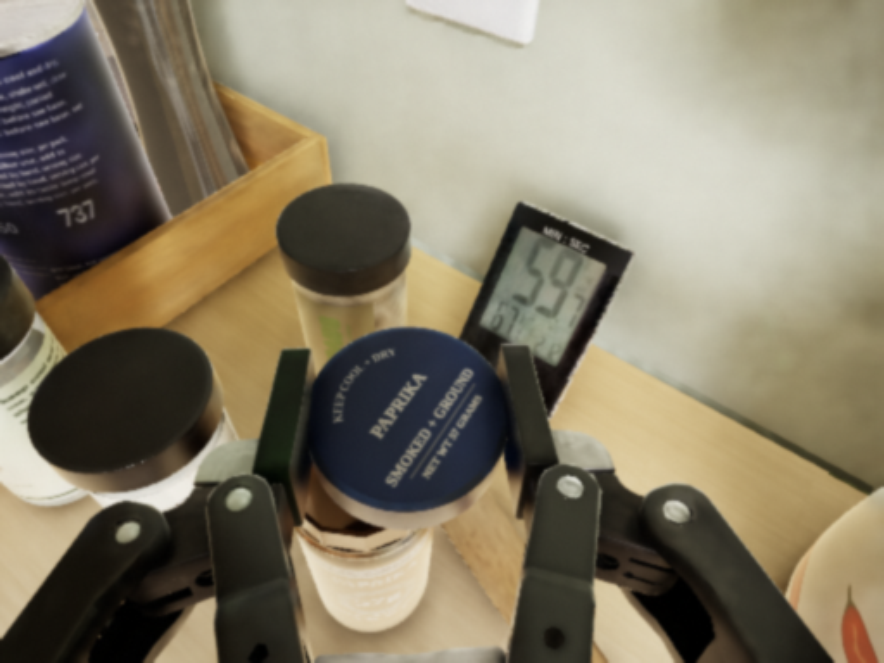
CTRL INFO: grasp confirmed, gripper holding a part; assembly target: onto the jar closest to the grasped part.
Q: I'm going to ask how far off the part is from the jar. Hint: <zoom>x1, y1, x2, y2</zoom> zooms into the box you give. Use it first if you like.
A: <zoom>260, 250, 660, 650</zoom>
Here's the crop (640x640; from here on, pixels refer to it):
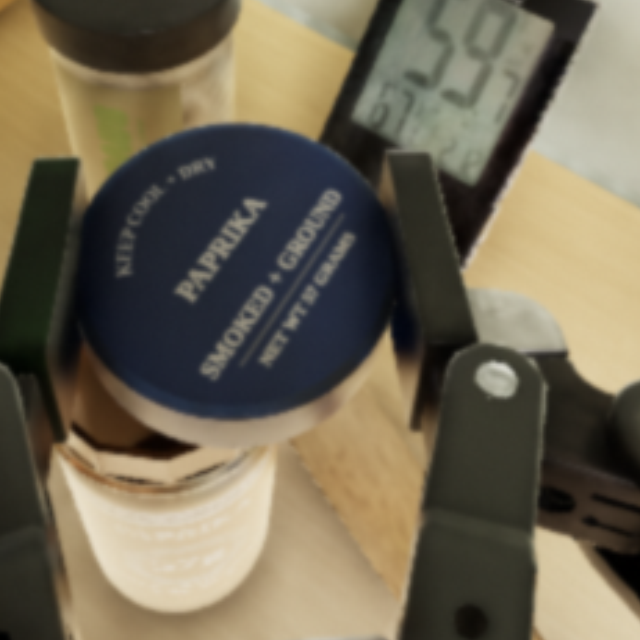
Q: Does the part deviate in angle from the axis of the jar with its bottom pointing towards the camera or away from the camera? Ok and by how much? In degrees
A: Away, 5 degrees
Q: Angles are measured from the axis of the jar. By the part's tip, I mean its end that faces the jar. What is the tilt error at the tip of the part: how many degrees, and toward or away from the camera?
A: 5° away from the camera
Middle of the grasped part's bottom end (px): [235, 292]
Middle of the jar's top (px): [160, 333]
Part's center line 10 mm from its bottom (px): [235, 264]
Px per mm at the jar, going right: 5.9
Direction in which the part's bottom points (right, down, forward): [-0.04, 0.57, 0.82]
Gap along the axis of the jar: 13 mm
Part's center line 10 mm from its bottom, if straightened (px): [235, 259]
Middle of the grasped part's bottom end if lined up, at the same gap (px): [154, 295]
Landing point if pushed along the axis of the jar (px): [236, 330]
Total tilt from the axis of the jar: 5 degrees
